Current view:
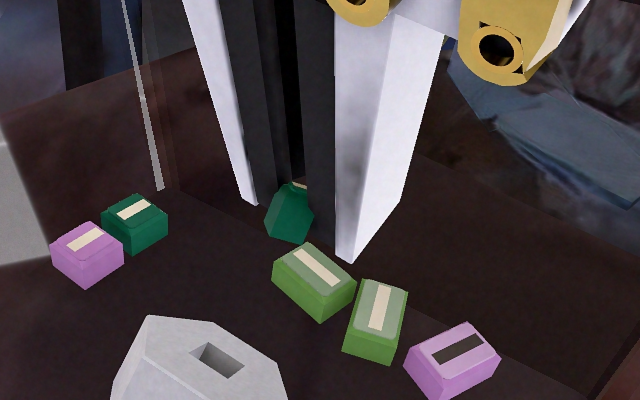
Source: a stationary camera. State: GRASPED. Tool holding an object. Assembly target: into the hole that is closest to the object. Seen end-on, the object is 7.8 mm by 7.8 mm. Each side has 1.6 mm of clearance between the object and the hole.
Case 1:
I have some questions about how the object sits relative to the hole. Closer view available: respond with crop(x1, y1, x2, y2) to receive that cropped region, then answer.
crop(90, 100, 390, 400)
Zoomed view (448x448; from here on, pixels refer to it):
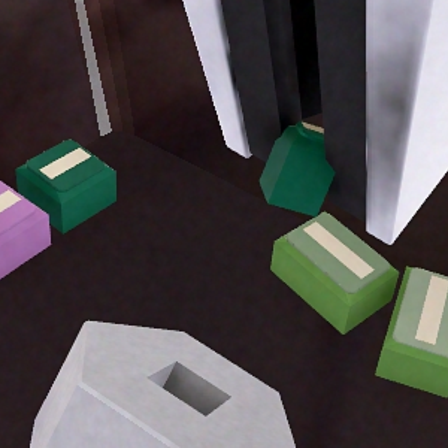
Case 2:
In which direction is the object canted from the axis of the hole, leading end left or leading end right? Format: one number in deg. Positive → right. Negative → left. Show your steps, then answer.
Leading end at (287, 198)
10 mm back along its center line: (311, 139)
If it were straight, that would be at (318, 140)
The difference has a component of 5.7 px left
At about 6.75 px/mm, that's 5.7 / 6.75 = 0.8 mm
Its rear end leans asin(0.8 / 10) = 5° that way, so its leading end points right
Answer: 5
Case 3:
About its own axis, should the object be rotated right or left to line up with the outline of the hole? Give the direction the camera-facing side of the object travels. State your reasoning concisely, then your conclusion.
Across its leading end, its midline runs from (263, 192) to (310, 205)
Matched to the hole, that would run from (265, 187) to (309, 210)
So it's rolled about 35° right
Answer: Left
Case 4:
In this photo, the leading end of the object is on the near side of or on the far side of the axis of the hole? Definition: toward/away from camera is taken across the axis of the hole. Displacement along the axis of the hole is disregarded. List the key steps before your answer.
Leading end at (287, 198), hole at (190, 387)
Gap along the axis ≈ 34.1 mm
Pushed straight in, it lands at (186, 390)
Its miss has a component of 4.7 px to the near side
Scale that way ≈ 2.74 px/mm
Offset = 4.7 / 2.74 = 1.7 mm
Answer: Near side
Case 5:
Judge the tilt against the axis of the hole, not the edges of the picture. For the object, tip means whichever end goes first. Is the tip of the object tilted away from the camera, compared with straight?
Yes
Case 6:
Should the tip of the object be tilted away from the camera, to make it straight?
No
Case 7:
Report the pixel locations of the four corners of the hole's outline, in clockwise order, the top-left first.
(146, 377), (176, 361), (231, 397), (205, 416)
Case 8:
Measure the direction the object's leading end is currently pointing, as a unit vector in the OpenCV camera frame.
[-0.38, 0.89, 0.27]
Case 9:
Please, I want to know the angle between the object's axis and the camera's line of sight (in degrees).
70°
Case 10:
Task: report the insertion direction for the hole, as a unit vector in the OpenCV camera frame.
[-0.47, 0.88, 0.12]
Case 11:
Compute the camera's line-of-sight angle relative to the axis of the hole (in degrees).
66°
